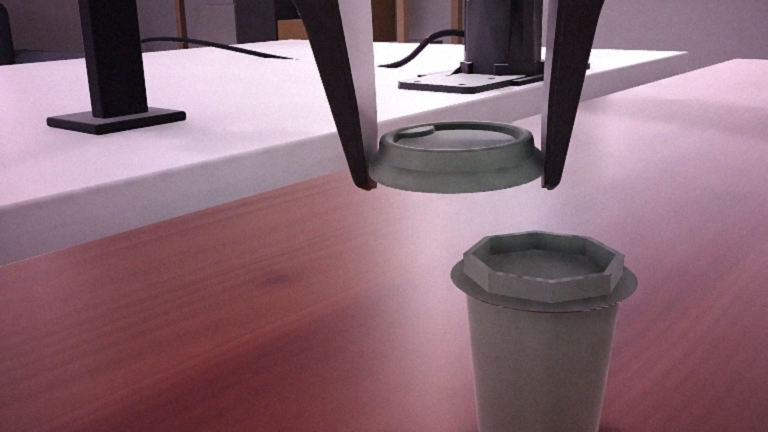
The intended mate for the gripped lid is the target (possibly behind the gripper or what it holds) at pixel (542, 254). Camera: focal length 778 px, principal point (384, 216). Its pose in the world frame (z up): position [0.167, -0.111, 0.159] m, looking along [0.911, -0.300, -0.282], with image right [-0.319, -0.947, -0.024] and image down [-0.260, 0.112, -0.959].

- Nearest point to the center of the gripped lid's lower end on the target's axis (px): (545, 184)
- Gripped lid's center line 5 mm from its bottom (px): (455, 145)
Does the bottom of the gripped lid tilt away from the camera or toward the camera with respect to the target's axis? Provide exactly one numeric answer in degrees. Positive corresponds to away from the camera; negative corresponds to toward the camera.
1.3
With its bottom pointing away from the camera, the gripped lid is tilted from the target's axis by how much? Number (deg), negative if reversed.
1.3
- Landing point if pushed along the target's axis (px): (456, 234)
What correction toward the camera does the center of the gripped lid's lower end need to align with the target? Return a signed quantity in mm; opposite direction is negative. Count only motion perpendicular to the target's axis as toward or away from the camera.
11.4
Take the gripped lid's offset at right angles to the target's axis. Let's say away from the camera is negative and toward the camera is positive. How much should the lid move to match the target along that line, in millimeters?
+11.4 mm
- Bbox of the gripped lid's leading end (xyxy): [368, 149, 545, 193]
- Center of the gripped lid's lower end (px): (456, 169)
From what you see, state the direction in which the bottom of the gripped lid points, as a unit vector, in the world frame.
[0.01, -0.03, -1.00]
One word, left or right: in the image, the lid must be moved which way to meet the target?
right
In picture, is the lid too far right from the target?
No
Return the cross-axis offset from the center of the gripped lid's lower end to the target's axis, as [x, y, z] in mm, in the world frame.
[-18.0, -10.3, 0.0]
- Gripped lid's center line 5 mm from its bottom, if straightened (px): (456, 145)
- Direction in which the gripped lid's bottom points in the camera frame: [0.05, 0.95, 0.30]
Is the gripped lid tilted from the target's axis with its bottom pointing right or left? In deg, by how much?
1.2° right
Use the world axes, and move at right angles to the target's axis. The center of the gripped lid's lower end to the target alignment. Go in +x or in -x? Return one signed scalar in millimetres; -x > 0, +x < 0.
18.0
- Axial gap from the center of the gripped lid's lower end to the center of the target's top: 13.9 mm
